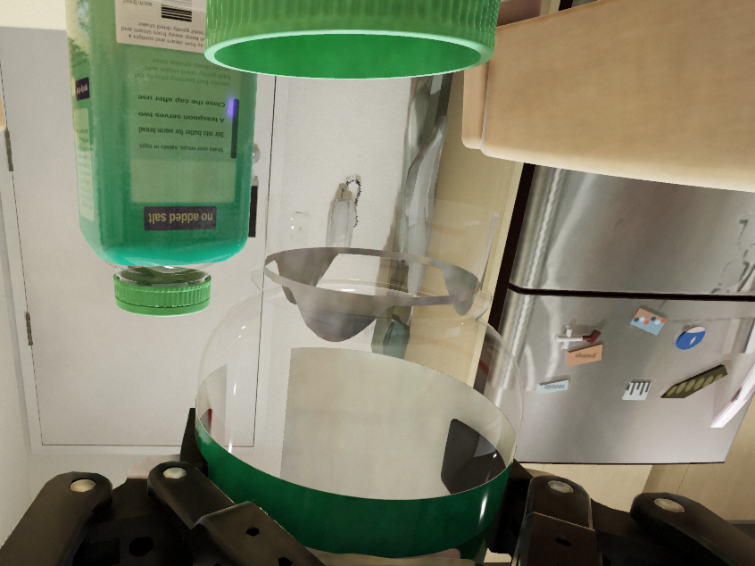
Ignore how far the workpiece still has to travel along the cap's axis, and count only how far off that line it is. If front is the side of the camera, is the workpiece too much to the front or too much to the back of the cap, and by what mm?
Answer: Too much to the front, 4.3 mm.
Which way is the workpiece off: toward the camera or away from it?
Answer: Toward the camera, 4.3 mm.
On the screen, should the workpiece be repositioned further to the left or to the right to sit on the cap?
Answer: It should be repositioned further to the left.
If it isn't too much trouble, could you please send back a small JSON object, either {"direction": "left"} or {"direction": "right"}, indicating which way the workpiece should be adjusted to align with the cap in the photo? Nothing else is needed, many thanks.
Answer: {"direction": "left"}
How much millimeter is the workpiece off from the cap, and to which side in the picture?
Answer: 10.9 mm to the right
